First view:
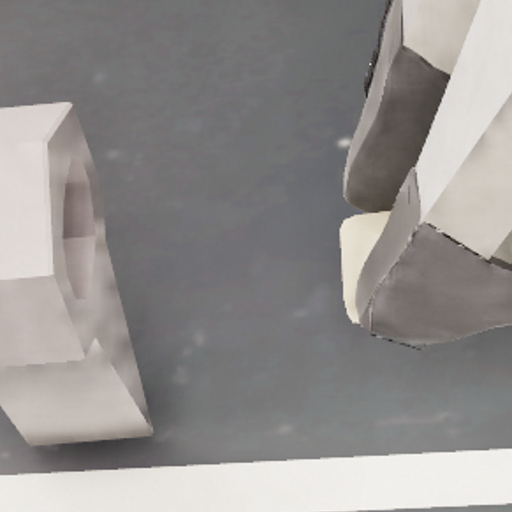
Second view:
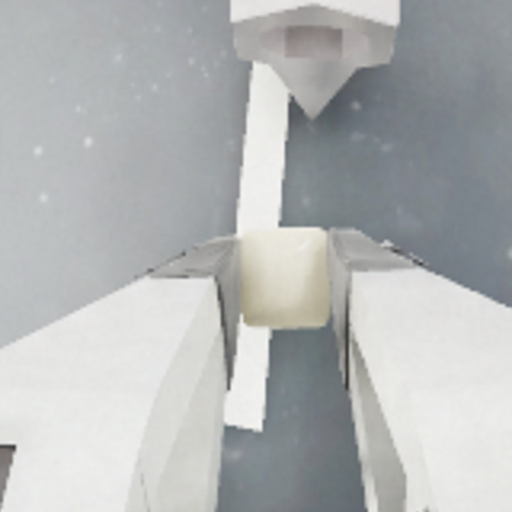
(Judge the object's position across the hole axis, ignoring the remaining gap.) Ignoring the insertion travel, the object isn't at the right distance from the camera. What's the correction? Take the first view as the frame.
Bring it closer to the camera.

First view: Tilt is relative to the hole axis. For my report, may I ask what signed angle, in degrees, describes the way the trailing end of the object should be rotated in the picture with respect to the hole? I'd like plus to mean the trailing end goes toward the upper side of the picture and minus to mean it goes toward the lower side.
-3°

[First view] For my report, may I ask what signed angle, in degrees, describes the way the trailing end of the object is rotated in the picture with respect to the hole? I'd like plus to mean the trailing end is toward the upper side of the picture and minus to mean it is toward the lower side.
+3°

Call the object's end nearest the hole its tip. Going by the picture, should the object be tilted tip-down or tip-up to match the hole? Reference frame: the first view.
tip-up

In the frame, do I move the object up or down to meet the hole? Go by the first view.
up

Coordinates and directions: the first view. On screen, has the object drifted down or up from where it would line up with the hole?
Down

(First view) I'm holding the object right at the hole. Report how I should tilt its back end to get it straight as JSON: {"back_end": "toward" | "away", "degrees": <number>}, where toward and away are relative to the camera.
{"back_end": "toward", "degrees": 3}
